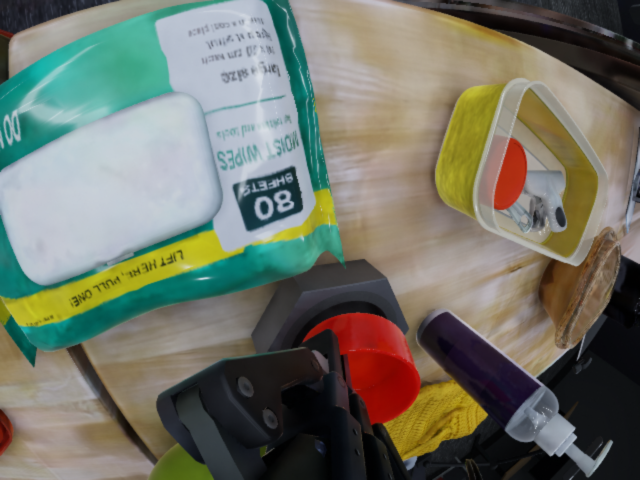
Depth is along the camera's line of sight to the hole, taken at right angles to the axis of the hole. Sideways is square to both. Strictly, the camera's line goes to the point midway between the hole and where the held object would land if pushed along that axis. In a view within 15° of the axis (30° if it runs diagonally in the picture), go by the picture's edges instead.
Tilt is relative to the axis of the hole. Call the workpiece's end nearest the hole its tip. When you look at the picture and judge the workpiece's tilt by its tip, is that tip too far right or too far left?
The tip is too far right.
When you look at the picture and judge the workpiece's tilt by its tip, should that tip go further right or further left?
The tip should go further left.
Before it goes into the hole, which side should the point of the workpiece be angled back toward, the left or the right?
It should be angled back toward the left.
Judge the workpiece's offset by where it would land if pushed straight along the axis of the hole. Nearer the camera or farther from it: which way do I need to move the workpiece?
Farther from it.
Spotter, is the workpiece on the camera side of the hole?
Yes
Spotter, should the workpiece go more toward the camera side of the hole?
No
